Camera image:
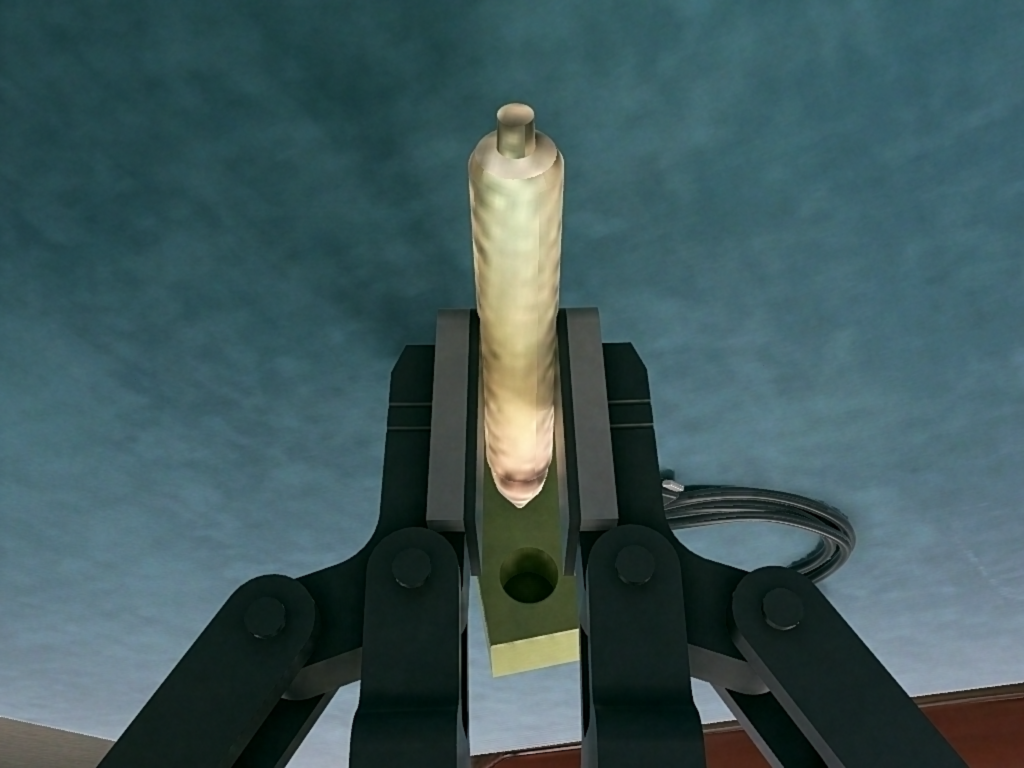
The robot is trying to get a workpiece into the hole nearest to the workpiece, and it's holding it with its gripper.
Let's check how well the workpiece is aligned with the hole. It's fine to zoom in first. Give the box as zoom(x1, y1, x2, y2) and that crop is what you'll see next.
zoom(330, 360, 590, 620)
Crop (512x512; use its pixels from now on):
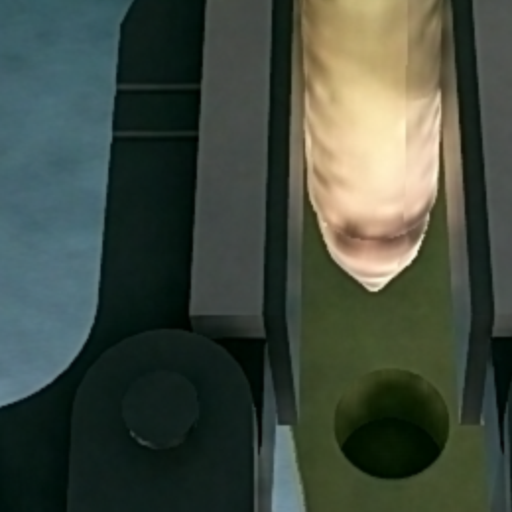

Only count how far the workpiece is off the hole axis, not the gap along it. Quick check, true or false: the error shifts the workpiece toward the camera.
False

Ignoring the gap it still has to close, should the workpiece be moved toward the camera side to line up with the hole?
Yes

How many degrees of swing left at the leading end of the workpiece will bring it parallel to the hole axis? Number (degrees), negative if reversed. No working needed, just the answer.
0.6

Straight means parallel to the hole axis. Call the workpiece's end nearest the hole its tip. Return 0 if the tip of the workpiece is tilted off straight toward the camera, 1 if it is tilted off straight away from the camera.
0

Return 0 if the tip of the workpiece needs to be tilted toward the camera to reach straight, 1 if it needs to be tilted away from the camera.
1

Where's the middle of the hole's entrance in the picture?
(391, 423)

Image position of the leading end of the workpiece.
(373, 284)

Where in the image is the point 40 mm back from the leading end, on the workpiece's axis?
(371, 57)

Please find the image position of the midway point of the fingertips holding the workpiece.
(371, 30)

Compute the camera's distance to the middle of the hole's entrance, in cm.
20.2 cm

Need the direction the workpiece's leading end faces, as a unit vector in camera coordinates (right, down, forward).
[0.01, 0.60, 0.80]

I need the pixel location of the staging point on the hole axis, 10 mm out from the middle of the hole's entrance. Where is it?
(392, 388)

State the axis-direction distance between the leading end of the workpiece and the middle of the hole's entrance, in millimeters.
14 mm

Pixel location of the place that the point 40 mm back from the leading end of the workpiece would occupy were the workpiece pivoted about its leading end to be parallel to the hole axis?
(375, 90)

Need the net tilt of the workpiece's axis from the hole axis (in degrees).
4.9°
